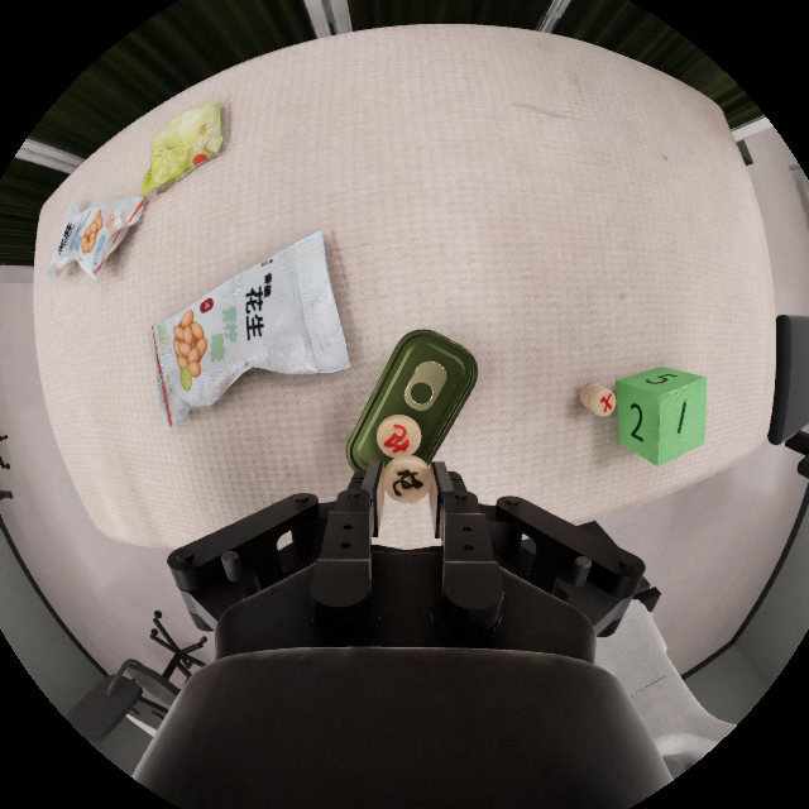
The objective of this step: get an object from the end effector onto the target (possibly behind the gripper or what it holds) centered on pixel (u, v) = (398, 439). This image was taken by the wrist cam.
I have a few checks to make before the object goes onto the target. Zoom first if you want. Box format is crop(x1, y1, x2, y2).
crop(320, 350, 490, 520)
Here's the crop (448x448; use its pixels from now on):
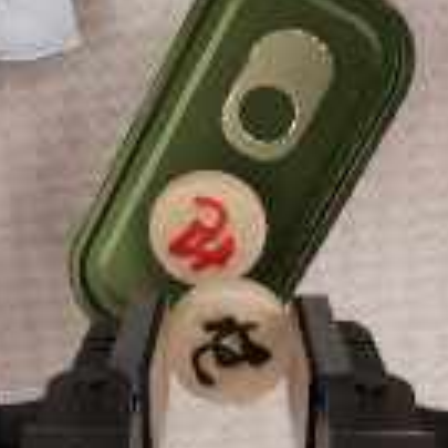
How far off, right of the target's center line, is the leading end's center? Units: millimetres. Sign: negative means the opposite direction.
+5.3
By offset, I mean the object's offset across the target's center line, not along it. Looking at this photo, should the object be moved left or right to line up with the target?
It should be moved left.
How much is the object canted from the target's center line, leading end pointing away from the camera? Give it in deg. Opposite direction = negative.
+2
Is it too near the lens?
No
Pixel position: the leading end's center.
(229,331)
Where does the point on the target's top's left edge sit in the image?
(150,233)
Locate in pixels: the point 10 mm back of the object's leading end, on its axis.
(229,352)
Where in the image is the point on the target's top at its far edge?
(205,289)
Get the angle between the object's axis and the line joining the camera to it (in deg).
24°
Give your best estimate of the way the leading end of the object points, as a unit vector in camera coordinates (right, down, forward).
[0.01, -0.19, 0.98]
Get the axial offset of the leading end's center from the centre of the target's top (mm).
14.6 mm
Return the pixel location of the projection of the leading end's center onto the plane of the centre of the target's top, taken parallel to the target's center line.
(229,301)
